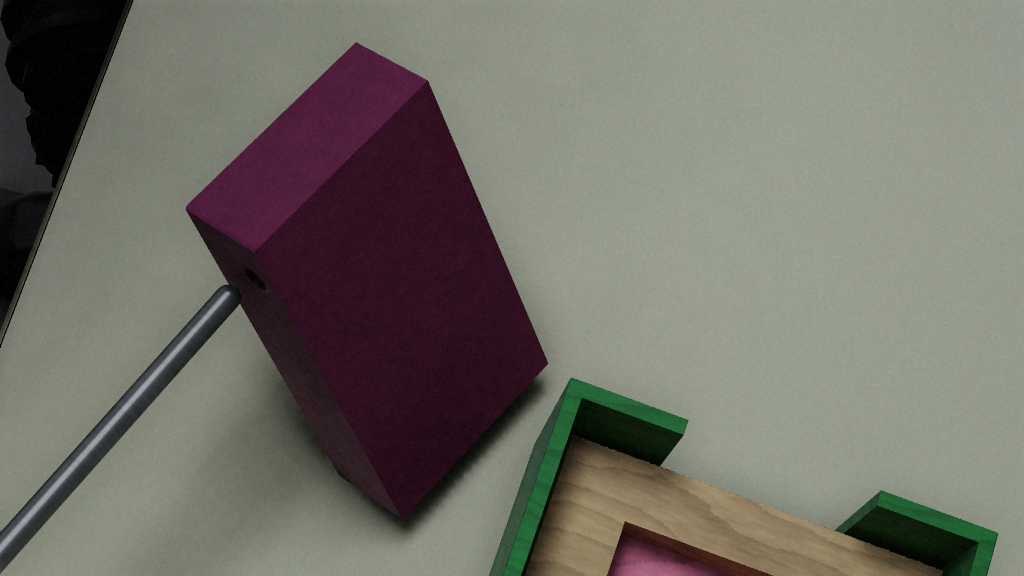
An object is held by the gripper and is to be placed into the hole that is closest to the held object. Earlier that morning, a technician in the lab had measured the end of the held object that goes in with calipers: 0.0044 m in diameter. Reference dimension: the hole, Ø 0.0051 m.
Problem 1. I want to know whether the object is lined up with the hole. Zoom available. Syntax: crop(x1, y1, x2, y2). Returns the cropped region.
crop(60, 260, 290, 490)
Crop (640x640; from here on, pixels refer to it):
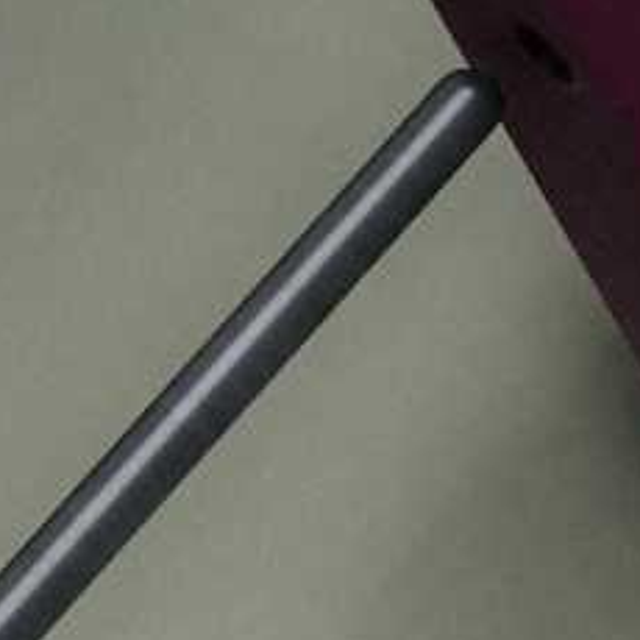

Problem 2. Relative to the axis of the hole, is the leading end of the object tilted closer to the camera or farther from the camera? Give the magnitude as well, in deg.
Farther, 3°

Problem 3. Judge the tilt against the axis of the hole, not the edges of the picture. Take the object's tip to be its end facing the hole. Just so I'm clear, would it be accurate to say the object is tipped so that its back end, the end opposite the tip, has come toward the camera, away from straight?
Yes

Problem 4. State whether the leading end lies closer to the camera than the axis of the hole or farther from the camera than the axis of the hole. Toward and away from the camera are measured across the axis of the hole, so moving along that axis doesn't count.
Farther

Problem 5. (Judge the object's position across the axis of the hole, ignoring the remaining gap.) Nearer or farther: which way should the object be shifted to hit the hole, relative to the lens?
Nearer

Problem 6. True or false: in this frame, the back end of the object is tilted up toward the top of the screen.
False

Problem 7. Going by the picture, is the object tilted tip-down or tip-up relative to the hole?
tip-up

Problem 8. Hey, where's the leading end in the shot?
(490, 78)

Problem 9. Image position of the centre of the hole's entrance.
(542, 53)

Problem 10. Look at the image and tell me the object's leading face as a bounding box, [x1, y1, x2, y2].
[463, 54, 517, 102]

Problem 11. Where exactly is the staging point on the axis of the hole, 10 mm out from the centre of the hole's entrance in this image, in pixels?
(425, 169)

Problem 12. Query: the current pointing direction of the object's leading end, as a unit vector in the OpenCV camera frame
[0.60, -0.72, 0.36]

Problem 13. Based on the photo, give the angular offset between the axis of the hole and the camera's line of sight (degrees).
76°

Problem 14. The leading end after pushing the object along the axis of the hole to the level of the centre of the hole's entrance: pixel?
(508, 61)

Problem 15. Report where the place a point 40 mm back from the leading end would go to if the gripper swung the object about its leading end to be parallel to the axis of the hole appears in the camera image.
(15, 548)

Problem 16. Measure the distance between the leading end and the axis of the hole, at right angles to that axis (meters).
0.0073 m
